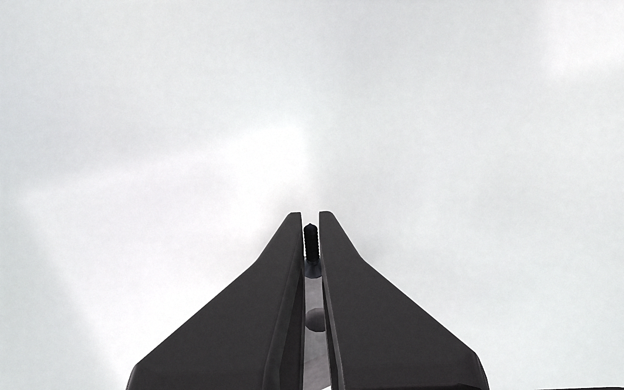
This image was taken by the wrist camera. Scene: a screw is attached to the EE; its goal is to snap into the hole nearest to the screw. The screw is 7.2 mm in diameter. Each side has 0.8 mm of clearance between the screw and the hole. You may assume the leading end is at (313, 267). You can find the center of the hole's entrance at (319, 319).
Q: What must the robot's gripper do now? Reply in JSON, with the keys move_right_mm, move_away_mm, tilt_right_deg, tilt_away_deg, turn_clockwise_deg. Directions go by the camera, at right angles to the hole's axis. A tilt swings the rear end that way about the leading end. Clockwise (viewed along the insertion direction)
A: {"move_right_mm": 0.8, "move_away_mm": -4.2, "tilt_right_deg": 1, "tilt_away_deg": 9, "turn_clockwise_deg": 0}

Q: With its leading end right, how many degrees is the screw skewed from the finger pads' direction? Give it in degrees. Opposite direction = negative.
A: 0

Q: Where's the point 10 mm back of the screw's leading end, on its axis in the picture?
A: (311, 245)

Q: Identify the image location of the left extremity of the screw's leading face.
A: (300, 268)

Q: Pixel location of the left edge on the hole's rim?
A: (303, 320)

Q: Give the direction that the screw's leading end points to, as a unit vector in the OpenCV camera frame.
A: [0.05, 0.66, 0.75]

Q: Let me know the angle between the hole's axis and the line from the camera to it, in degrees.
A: 39°

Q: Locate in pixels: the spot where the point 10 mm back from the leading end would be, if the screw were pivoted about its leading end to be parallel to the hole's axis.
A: (312, 240)

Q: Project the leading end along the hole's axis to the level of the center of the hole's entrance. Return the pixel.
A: (315, 308)
